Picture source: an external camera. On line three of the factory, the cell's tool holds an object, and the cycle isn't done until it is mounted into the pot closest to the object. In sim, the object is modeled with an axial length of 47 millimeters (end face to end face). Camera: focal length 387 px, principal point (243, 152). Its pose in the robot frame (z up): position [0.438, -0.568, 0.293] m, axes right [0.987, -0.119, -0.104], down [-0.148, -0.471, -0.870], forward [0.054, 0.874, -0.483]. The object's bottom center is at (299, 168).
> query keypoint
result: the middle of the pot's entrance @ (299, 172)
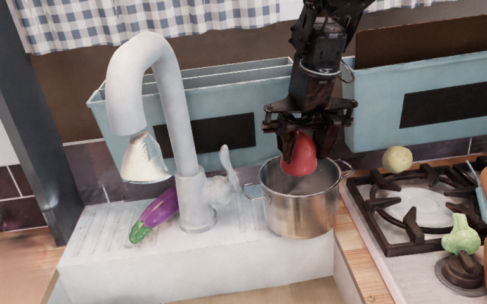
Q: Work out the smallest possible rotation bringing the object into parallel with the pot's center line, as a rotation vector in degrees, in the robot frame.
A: [3, -2, 0]
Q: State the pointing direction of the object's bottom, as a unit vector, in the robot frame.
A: [-0.03, -0.06, -1.00]
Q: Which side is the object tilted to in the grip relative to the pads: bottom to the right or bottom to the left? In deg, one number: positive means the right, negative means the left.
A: 6
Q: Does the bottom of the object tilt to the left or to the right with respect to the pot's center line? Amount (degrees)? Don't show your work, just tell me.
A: Left, 1°
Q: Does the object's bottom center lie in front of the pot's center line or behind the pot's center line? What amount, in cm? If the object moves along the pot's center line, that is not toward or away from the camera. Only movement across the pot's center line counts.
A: Behind, 0.4 cm
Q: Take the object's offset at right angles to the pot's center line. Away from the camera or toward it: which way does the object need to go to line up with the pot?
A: toward
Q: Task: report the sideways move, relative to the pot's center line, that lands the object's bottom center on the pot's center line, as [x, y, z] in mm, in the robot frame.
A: [-1.2, -4.3, 0.0]
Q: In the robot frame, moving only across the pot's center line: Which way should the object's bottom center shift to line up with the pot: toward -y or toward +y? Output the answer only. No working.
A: -y
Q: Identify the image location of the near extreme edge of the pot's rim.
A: (300, 195)
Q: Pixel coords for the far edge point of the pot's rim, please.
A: (298, 152)
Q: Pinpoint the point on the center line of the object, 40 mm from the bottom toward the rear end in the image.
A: (298, 136)
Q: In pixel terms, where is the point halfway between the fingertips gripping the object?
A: (301, 155)
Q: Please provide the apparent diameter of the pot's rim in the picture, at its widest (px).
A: 79 px
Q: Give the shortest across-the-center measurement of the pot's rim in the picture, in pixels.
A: 42 px
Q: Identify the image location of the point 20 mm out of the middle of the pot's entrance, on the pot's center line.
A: (298, 157)
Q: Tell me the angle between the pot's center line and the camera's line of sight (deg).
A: 58°
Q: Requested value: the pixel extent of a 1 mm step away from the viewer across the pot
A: 0.5
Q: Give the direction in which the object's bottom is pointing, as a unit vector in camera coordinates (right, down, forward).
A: [0.08, 0.90, 0.43]
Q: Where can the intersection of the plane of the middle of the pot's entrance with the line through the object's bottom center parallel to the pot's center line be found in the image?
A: (299, 170)
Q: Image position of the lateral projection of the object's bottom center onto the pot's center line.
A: (299, 170)
